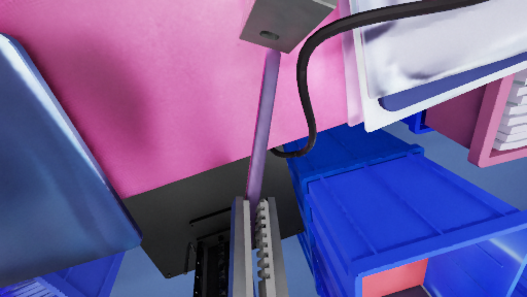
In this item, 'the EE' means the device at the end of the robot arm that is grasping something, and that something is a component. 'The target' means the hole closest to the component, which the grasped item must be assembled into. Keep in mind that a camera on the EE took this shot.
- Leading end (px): (274, 49)
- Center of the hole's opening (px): (269, 35)
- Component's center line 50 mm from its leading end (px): (258, 156)
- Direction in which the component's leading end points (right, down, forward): [0.15, -0.98, -0.14]
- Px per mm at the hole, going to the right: 2.3
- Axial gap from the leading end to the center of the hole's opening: 2.0 mm
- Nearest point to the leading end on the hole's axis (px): (268, 40)
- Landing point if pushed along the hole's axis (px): (274, 45)
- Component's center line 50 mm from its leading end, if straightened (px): (256, 157)

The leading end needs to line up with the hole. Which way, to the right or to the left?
Left

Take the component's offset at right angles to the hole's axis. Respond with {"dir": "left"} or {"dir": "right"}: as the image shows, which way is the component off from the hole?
{"dir": "right"}

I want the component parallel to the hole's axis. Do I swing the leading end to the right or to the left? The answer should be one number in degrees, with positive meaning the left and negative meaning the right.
-1

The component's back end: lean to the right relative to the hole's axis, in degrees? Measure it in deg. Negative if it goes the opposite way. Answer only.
1

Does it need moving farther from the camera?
No.

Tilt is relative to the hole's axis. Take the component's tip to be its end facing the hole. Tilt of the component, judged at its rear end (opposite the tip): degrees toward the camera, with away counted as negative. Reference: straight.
-12°

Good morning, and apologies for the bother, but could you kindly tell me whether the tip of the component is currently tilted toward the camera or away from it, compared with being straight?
Toward

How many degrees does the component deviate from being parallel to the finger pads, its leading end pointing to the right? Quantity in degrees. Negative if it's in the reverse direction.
1
